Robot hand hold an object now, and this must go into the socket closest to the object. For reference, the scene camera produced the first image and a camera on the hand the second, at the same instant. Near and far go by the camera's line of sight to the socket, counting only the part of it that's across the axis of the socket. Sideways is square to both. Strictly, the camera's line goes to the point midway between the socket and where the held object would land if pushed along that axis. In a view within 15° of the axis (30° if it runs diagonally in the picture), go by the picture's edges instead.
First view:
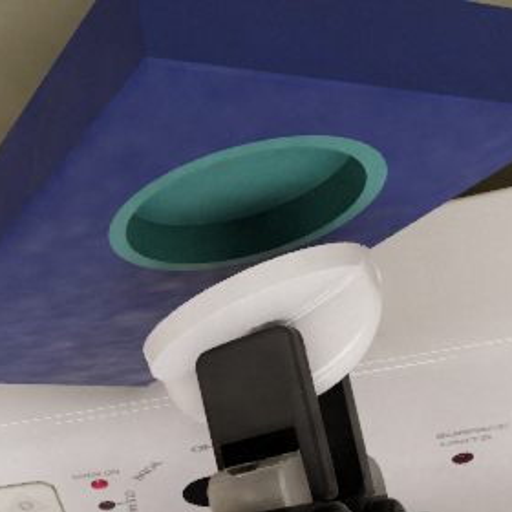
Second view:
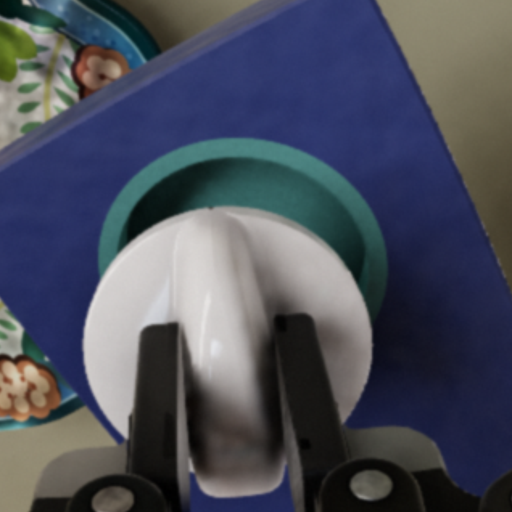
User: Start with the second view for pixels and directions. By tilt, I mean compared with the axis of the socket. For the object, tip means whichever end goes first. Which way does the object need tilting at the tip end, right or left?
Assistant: Right

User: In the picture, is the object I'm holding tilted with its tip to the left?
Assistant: Yes

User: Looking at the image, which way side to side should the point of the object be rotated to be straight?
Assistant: Right

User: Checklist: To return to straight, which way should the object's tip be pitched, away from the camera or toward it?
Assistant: The tip should be pitched 11.9° toward the camera.

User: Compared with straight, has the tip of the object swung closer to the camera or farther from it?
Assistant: farther
